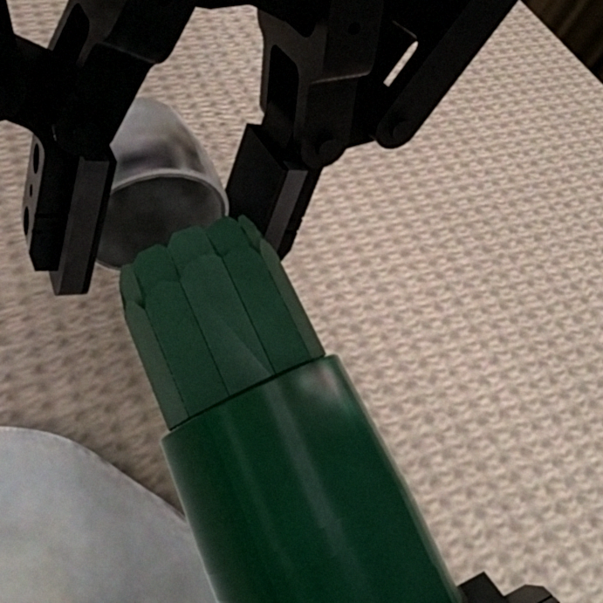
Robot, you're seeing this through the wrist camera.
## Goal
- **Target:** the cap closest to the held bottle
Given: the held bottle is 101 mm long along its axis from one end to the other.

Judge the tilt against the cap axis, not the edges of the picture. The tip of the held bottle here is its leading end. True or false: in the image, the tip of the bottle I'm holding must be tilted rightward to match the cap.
True
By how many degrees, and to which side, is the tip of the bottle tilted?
7° to the left
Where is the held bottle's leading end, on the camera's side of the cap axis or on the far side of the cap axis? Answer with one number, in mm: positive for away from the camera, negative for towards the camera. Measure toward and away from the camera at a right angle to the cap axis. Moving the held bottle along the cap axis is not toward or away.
-20
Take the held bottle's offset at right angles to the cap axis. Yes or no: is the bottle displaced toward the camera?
Yes
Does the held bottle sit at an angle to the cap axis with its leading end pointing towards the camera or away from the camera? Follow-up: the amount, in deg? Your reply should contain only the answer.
Towards, 21 degrees
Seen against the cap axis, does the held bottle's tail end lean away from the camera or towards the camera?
Away
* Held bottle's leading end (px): (184, 249)
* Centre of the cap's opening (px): (154, 225)
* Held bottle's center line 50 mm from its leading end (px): (293, 495)
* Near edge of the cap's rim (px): (140, 180)
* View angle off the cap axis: 51 degrees
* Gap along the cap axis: 25 mm
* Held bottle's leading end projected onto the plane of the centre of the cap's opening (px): (159, 165)
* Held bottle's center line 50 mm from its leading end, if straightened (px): (259, 495)
